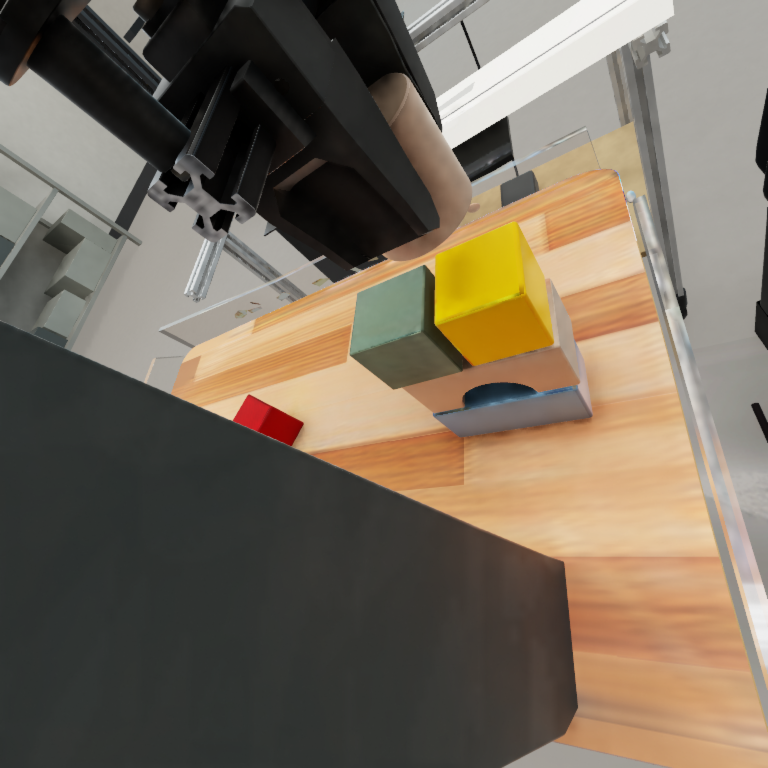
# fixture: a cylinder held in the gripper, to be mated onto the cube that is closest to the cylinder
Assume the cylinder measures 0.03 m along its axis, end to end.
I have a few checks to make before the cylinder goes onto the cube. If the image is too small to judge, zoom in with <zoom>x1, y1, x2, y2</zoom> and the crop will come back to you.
<zoom>360, 140, 600, 380</zoom>
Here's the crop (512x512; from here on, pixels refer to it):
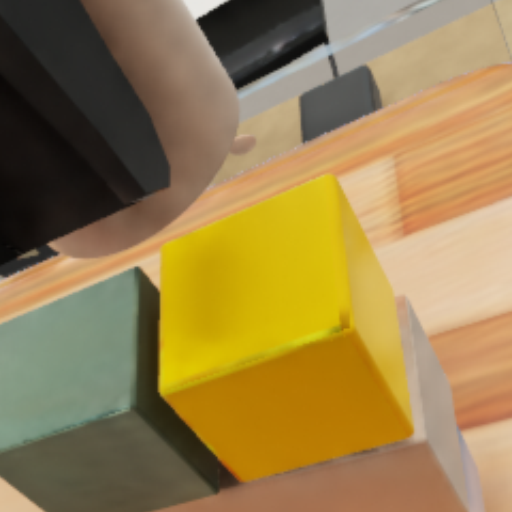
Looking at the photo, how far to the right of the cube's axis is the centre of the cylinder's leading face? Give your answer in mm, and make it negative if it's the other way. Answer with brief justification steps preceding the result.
Lower end at (135, 165), cube at (243, 280)
Gap along the axis ≈ 25.0 mm
Pushed straight on, it lands at (222, 286)
Its miss has a component of 20.2 px to the left
Scale that way ≈ 7.27 px/mm
Offset = 20.2 / 7.27 = 2.8 mm
Answer: -2.8
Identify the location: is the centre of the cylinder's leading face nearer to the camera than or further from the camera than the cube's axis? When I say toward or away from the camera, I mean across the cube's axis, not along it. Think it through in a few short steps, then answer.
Lower end at (135, 165), cube at (243, 280)
Gap along the axis ≈ 25.0 mm
Pushed straight on, it lands at (222, 286)
Its miss has a component of 7.7 px further from the camera
Scale that way ≈ 4.67 px/mm
Offset = 7.7 / 4.67 = 1.6 mm
Answer: further
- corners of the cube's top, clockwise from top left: (156, 243), (332, 165), (352, 327), (154, 394)
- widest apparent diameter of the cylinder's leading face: 244 px
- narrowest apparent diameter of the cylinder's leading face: 131 px
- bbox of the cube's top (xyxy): [154, 165, 352, 394]
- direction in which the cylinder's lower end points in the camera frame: [0.58, 0.42, 0.70]
